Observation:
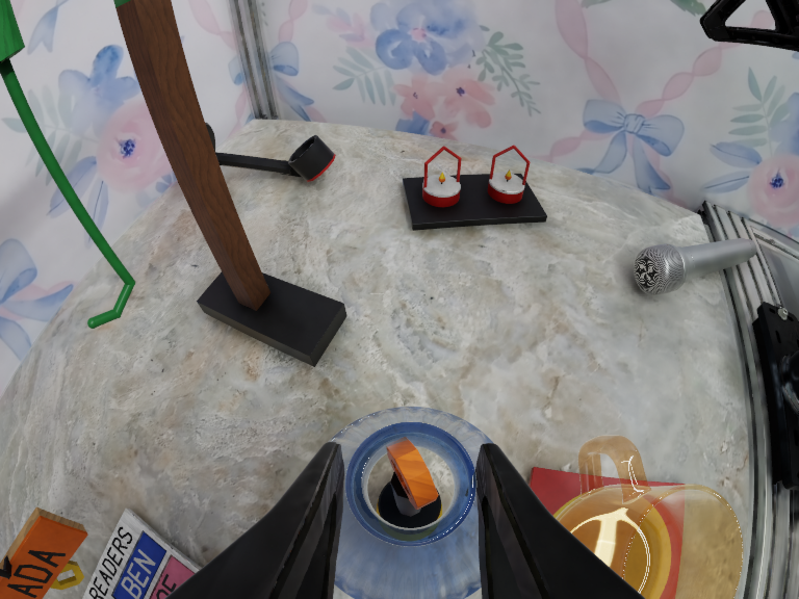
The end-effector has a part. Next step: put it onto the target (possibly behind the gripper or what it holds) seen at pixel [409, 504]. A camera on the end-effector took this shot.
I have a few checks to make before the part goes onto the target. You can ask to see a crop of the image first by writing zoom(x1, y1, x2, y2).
zoom(250, 229, 620, 599)
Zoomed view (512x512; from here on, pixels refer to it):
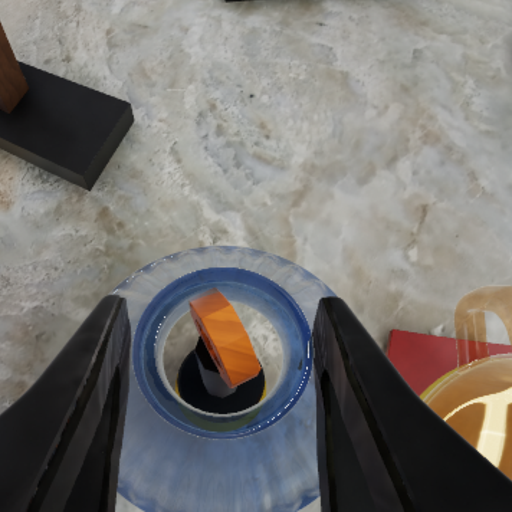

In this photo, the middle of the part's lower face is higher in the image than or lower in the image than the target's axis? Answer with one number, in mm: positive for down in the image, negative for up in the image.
2.4

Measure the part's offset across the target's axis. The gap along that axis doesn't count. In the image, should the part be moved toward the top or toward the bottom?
Top

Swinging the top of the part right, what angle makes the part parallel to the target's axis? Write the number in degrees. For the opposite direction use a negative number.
0

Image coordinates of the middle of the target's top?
[221, 380]

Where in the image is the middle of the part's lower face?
[221, 385]

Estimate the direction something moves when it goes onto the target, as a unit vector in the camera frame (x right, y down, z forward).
[0.02, 0.61, 0.79]

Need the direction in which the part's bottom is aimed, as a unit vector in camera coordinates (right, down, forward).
[0.02, 0.60, 0.80]

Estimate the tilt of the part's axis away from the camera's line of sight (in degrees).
5

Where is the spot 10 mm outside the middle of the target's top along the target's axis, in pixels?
[221, 377]

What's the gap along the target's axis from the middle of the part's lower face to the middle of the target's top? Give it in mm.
Can't tell exactly from nearly end-on: roughly 5 to 24 mm. A side view would settle it.

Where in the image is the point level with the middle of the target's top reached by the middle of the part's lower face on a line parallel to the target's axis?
[221, 387]
